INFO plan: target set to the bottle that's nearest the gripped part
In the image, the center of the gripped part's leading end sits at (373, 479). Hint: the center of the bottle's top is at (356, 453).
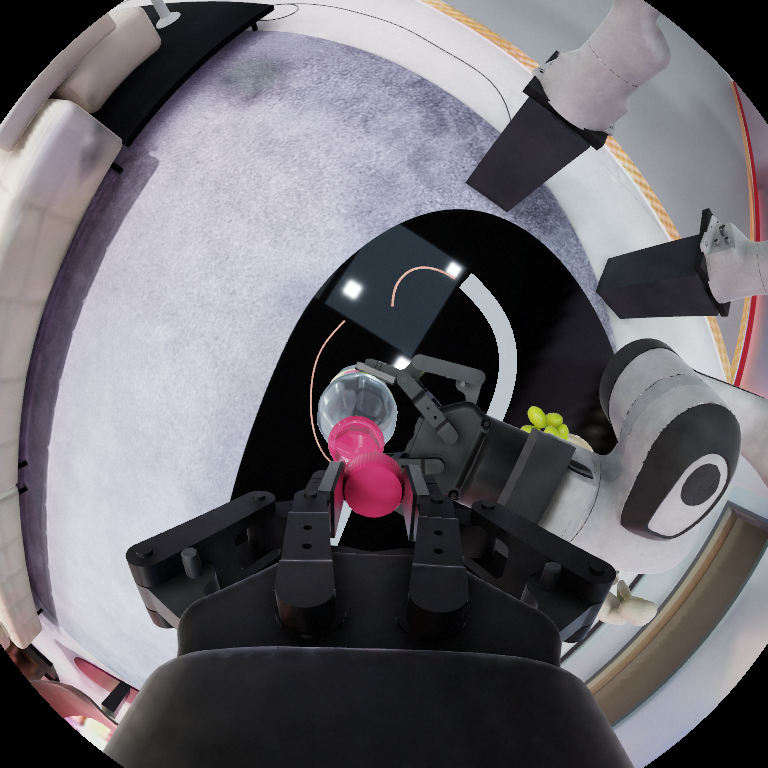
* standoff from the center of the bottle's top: 4 mm
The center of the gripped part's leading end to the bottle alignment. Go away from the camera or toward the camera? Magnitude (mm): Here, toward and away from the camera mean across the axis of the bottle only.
toward, 14 mm
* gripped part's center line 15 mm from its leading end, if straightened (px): (375, 492)
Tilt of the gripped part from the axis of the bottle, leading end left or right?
right
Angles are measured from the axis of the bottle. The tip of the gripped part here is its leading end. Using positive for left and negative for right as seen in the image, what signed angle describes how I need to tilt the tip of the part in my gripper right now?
4°
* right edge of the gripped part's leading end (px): (403, 478)
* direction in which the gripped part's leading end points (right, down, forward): [-0.01, -0.11, 0.99]
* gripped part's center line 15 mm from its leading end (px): (373, 491)
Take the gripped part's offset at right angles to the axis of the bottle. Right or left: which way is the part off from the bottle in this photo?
It's off to the right.
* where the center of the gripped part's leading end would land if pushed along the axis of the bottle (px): (373, 476)
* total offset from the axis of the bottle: 16 mm
